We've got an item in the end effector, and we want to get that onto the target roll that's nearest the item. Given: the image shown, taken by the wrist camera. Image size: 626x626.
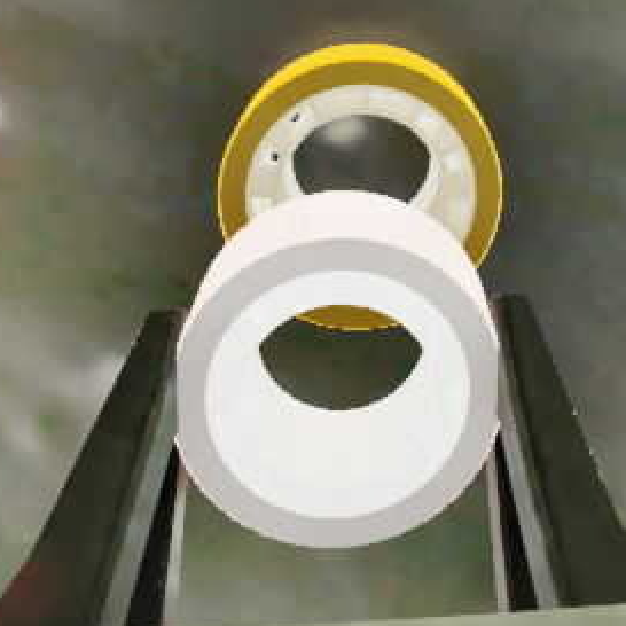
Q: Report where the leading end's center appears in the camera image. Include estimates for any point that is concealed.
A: [342, 331]

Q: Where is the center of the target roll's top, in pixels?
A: [362, 197]

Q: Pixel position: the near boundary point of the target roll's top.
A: [365, 56]

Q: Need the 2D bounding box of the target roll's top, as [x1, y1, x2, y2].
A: [217, 57, 501, 330]

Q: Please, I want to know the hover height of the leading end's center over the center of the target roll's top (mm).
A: 2.3 mm

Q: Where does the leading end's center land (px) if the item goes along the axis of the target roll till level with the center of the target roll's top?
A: [342, 324]

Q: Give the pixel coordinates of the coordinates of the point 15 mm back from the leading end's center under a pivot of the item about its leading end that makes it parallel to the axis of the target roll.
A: [339, 387]

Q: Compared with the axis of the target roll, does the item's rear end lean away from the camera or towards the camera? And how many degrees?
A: 0°

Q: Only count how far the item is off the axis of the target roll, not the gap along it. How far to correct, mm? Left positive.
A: -2.5 mm

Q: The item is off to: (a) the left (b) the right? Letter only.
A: a

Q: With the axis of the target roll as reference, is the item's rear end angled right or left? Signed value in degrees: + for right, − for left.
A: 0

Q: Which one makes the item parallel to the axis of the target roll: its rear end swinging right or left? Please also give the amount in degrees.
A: 0°

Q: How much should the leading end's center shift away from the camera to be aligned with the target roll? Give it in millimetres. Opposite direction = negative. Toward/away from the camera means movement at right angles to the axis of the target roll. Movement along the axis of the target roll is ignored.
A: -20.1

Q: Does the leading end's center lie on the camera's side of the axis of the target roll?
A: no
